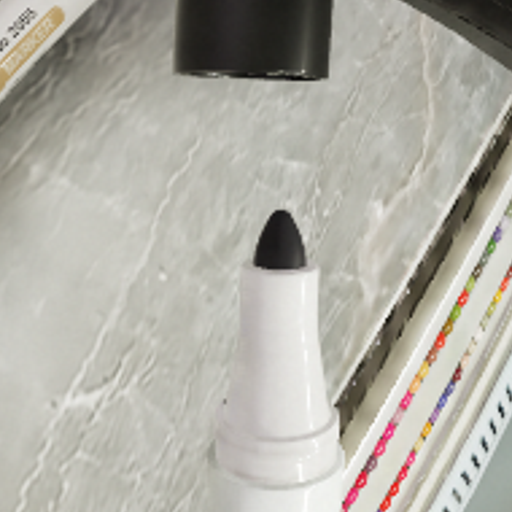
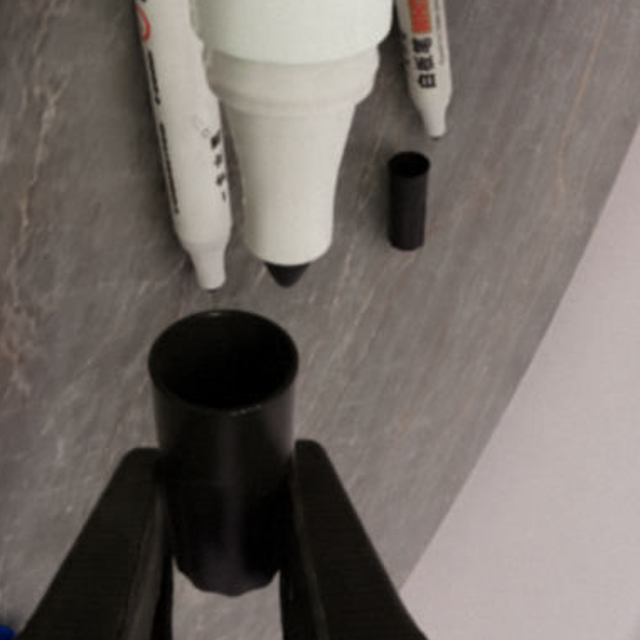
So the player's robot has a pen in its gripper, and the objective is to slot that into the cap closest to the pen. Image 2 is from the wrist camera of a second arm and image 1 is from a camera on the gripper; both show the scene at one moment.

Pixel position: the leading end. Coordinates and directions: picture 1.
(281, 209)
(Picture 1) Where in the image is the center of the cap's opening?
(250, 76)
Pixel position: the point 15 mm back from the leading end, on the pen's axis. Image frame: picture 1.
(277, 370)
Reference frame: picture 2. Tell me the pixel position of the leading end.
(286, 284)
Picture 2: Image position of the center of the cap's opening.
(223, 357)
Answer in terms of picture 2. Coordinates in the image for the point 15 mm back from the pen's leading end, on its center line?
(289, 129)
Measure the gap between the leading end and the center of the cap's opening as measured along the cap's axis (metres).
0.012
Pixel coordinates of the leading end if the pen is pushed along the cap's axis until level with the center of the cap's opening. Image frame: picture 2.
(284, 380)
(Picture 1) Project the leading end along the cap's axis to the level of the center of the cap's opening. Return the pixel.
(288, 75)
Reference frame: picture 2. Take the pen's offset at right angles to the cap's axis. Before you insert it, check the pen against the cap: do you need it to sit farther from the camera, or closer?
Farther
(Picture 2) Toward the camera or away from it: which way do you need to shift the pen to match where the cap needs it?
Away
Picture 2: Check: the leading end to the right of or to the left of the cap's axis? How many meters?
0.006 m right
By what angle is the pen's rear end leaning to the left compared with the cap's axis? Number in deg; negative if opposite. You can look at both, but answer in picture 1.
-2
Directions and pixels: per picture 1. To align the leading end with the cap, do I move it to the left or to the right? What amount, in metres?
0.003 m left
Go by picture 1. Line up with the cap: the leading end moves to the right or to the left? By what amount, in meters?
0.003 m left
